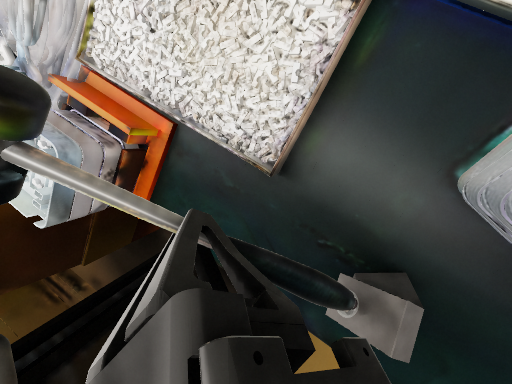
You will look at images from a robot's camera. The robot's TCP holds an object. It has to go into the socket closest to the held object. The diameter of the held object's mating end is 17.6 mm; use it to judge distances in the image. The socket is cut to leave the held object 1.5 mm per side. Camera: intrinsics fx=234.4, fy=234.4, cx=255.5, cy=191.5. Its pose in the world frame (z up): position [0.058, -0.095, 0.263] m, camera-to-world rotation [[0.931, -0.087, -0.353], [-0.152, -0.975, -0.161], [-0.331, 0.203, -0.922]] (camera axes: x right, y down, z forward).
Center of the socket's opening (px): (346, 303)
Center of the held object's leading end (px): (353, 303)
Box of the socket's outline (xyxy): [336, 291, 356, 315]
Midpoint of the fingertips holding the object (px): (194, 219)
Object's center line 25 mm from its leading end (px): (334, 295)
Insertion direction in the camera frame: [0.77, 0.46, 0.44]
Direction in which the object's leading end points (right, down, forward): [0.77, 0.47, 0.43]
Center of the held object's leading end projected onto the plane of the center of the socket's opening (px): (360, 306)
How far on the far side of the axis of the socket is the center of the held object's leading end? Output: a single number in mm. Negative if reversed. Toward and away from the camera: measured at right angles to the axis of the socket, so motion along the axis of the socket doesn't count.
-13.6
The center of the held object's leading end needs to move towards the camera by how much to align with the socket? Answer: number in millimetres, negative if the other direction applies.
-13.6
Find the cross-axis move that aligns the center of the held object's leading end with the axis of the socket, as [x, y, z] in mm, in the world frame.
[-11.3, -2.8, -7.2]
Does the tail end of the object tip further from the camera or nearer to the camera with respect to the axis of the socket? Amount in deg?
0.6° further
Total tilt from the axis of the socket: 0.7°
